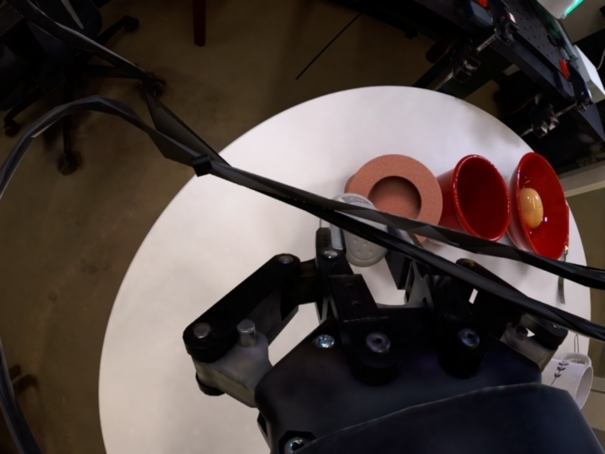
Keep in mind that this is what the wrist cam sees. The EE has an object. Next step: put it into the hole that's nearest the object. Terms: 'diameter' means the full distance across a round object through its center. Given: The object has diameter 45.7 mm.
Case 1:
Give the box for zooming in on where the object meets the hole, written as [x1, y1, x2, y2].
[250, 110, 450, 310]
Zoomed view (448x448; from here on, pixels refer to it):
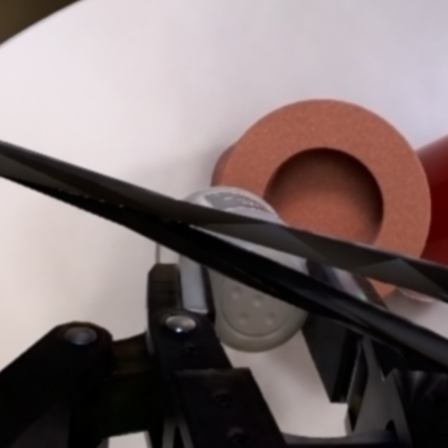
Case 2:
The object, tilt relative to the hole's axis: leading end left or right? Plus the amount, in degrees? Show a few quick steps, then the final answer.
Leading end at [221, 252]
50 mm back along its center line: [243, 281]
If it were straight, that would be at [180, 290]
The difference has a component of 60.5 px right
At about 3.59 px/mm, that's 60.5 / 3.59 = 16.9 mm
Its rear end leans asin(16.9 / 50) = 20° that way, so its leading end points left
=> 20° left
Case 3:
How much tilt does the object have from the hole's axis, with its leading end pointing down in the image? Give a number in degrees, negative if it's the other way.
4
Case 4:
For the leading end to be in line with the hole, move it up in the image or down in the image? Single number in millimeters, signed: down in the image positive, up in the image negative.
-10.4
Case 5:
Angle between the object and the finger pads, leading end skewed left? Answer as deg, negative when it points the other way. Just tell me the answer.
0
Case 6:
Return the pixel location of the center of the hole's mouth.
[322, 209]
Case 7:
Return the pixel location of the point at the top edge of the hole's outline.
[325, 147]
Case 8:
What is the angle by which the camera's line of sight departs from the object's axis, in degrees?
11
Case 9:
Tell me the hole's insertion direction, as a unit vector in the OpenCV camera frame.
[0.37, -0.22, 0.90]
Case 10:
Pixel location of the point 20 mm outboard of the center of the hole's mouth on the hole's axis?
[318, 217]
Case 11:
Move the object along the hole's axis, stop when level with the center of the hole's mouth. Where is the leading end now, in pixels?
[246, 229]
